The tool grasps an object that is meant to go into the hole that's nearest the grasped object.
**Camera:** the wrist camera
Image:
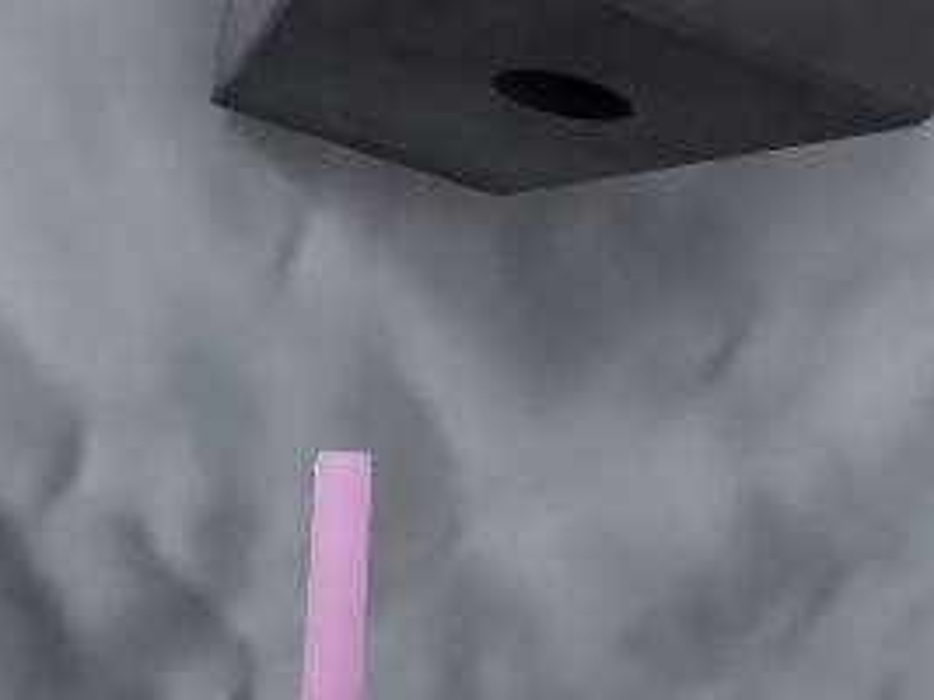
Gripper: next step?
Tilt the object's tail end 14° left and 6° away from the camera, pivoting on its leading end. Move the object 9.6 mm right and 2.2 mm away from the camera. Then guide it straight in.
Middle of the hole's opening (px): (561, 96)
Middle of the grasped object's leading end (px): (343, 452)
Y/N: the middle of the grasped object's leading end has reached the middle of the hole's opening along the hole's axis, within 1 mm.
No
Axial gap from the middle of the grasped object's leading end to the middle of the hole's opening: 29.8 mm
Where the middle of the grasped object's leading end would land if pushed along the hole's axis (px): (449, 60)
